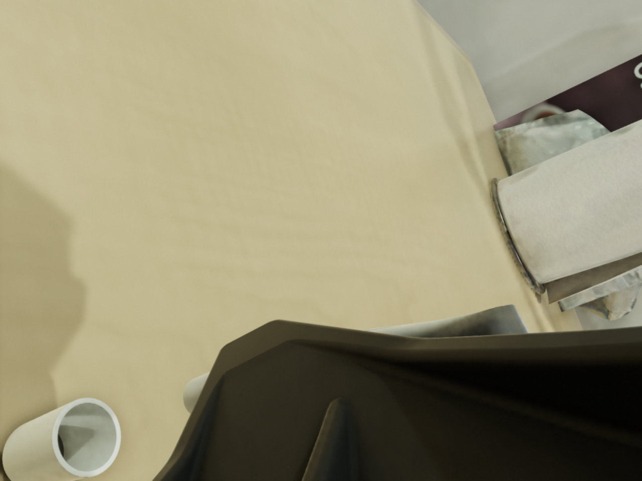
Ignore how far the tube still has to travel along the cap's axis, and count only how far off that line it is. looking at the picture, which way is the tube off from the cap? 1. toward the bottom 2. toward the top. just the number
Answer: 2
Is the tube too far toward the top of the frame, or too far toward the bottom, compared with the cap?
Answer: Too far toward the top
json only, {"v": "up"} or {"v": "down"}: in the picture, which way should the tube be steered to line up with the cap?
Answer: {"v": "down"}
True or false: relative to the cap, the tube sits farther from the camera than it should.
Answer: True
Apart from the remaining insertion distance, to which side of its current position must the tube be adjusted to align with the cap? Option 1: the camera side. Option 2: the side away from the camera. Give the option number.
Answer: 1
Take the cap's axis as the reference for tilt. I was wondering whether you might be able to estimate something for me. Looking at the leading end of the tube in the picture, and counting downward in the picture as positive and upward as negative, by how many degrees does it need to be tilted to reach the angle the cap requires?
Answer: +8°
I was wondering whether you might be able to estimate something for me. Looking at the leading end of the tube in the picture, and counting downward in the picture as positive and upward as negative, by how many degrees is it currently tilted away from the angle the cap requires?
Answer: -8°
